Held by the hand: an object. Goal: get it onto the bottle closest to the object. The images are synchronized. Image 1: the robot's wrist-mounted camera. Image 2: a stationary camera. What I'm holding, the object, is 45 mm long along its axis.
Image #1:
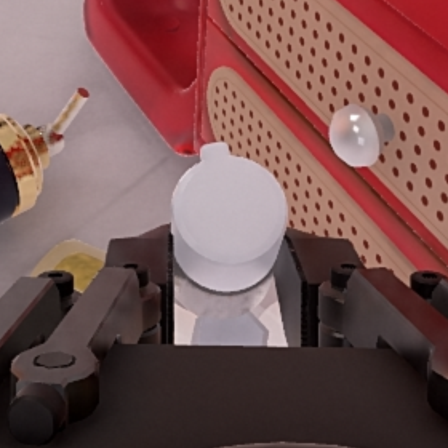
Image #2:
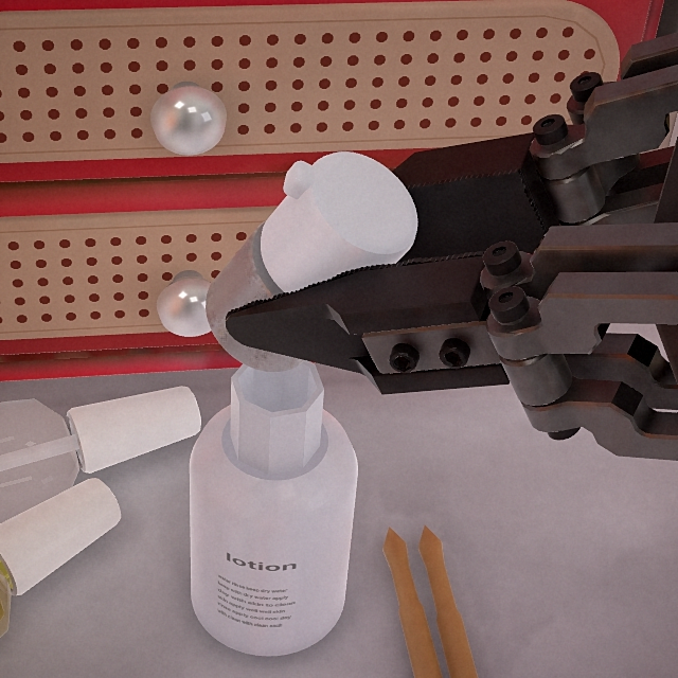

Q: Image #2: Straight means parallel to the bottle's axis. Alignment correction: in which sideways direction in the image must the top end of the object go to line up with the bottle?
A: Left

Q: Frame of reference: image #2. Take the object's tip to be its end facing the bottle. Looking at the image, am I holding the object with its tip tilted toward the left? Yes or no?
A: Yes

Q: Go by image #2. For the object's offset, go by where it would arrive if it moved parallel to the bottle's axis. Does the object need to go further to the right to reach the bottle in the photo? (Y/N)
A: Y

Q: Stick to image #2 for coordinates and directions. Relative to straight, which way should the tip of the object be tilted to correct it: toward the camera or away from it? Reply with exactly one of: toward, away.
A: toward

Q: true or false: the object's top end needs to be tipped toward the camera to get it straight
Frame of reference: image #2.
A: false

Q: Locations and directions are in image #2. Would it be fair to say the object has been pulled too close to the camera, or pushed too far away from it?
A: pulled

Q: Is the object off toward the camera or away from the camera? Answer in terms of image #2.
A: toward the camera

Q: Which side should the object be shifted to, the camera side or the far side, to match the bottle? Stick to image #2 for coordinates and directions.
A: The far side, 2.0 mm.
